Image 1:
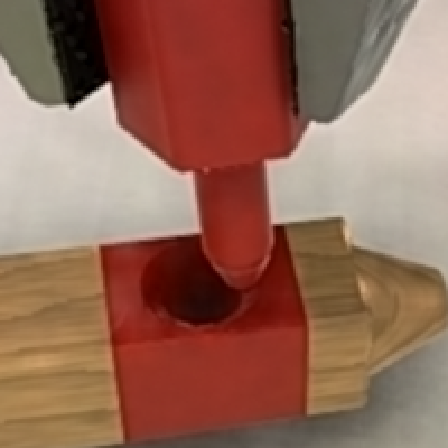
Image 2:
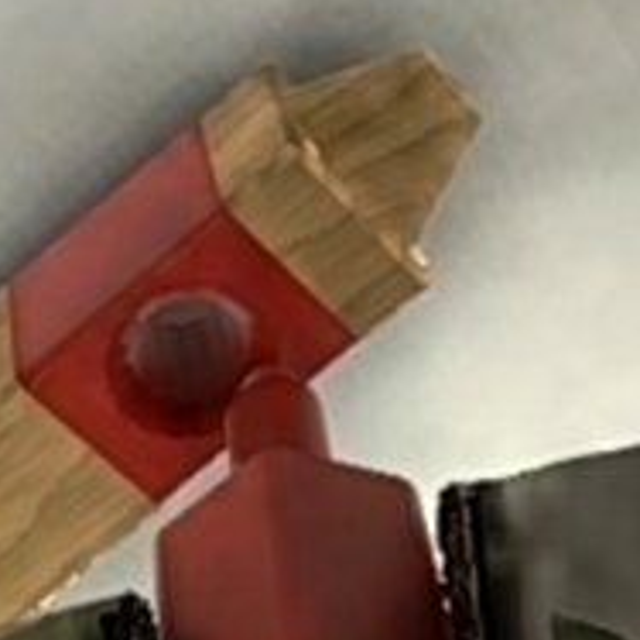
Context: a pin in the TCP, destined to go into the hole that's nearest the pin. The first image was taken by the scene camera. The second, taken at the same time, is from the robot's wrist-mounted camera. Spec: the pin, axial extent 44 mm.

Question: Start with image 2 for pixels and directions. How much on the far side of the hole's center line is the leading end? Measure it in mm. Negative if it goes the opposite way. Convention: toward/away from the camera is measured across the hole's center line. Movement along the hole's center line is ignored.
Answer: 1

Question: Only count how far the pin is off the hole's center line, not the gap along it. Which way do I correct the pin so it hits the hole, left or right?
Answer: left

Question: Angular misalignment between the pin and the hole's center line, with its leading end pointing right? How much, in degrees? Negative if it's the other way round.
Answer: 4

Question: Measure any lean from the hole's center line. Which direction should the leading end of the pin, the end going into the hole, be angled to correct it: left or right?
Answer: left

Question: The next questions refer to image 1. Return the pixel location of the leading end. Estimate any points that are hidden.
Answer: (242, 279)

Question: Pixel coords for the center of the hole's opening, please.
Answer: (201, 281)

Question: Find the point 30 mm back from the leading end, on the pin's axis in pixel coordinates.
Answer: (214, 41)

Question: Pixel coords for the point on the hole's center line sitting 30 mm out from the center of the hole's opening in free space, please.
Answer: (187, 53)

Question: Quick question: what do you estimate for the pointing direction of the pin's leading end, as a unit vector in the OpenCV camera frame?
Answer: [-0.03, 0.69, 0.72]

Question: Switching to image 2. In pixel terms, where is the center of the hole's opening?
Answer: (192, 363)

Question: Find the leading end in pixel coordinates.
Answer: (269, 381)

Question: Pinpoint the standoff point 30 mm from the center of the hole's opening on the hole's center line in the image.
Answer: (245, 606)

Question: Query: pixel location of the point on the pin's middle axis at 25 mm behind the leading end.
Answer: (300, 590)

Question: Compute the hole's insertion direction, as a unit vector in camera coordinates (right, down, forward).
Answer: [-0.22, -0.44, 0.87]

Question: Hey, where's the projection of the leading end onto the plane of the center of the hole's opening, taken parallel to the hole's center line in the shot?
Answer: (263, 359)

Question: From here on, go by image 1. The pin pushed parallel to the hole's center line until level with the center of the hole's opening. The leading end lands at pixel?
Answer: (242, 300)

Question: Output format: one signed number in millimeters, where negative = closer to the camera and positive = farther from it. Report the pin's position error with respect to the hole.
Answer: -3

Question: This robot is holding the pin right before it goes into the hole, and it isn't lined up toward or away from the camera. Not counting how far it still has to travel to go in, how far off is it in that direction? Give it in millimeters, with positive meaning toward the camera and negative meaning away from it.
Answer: +3 mm
